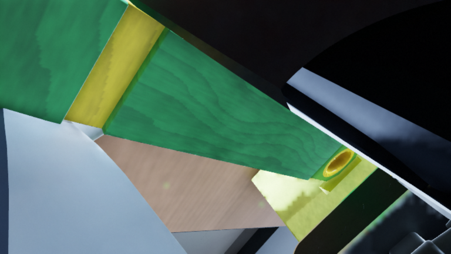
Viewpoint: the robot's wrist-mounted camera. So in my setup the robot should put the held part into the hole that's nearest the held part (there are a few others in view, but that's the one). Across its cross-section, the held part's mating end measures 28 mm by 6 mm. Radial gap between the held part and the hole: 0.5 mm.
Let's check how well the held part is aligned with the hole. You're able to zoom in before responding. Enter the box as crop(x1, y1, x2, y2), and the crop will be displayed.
crop(260, 70, 410, 220)
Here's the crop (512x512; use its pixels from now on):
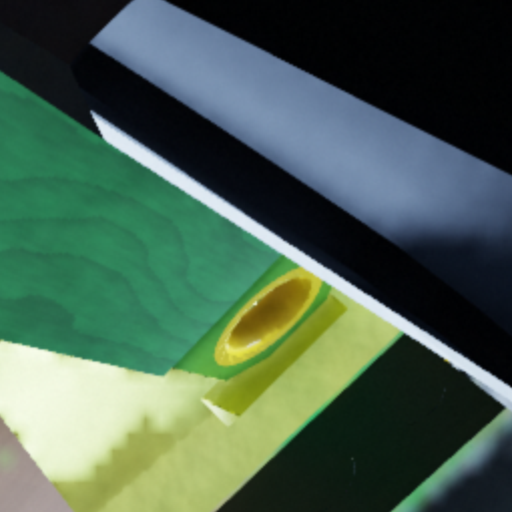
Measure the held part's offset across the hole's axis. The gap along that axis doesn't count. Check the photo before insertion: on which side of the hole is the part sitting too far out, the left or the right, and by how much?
The right, 4.0 mm
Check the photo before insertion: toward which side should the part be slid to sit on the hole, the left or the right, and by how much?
The left, 4.0 mm
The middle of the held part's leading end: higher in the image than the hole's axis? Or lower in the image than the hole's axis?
Higher
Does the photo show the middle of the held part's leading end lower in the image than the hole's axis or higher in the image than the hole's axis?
Higher
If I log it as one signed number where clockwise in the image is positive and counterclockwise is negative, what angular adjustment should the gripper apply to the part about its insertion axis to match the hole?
-2°
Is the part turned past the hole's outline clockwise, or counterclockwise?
clockwise
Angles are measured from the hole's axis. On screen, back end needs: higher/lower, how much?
Higher, 4°
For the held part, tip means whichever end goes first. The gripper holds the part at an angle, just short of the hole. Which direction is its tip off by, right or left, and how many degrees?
Right, 3 degrees
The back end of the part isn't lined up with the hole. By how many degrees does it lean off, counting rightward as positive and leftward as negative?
-3°
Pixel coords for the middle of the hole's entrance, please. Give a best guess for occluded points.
x=272, y=355
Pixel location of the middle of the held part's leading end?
x=284, y=316
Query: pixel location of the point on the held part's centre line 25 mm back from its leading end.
x=229, y=293
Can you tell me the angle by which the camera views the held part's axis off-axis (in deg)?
20
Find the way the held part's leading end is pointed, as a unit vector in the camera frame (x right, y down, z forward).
[0.64, 0.23, 0.73]
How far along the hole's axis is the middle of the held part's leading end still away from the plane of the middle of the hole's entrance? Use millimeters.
3.4 mm
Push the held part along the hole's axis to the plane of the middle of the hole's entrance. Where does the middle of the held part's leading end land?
x=290, y=320
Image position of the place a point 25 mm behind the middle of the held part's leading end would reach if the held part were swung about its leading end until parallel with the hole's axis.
x=235, y=280
